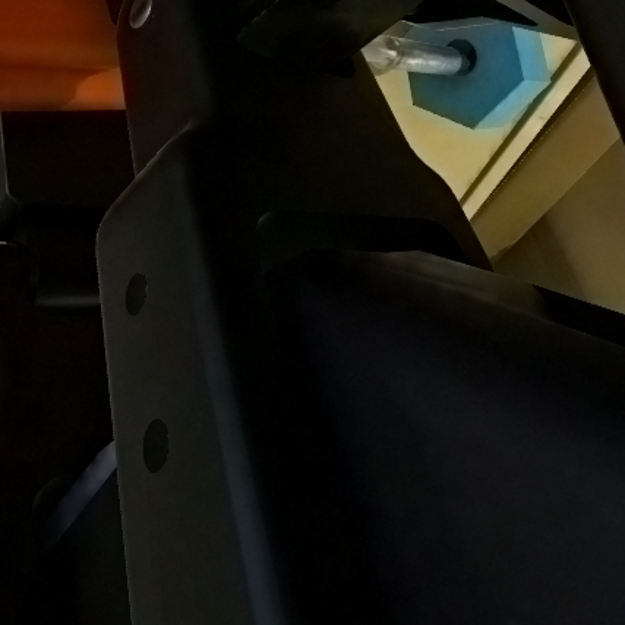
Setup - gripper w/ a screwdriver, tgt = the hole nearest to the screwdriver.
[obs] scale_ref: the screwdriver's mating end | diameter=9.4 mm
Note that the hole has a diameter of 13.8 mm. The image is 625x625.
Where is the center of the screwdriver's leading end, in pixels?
(467, 63)

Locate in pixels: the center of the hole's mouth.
(459, 57)

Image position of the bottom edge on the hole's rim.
(457, 76)

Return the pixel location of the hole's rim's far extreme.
(442, 55)

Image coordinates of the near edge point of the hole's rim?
(476, 59)

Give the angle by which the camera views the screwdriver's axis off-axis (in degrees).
24 degrees

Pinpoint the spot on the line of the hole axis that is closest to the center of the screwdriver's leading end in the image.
(457, 57)

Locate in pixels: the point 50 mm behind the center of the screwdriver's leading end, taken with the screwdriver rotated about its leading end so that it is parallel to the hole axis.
(397, 55)

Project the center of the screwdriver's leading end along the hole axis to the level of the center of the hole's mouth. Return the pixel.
(468, 63)

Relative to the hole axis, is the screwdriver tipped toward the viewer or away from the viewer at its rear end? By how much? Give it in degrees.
Toward, 1 degree

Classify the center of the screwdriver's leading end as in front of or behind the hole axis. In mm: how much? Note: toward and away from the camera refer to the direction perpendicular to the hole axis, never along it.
In front, 4 mm

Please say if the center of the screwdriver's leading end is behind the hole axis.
No
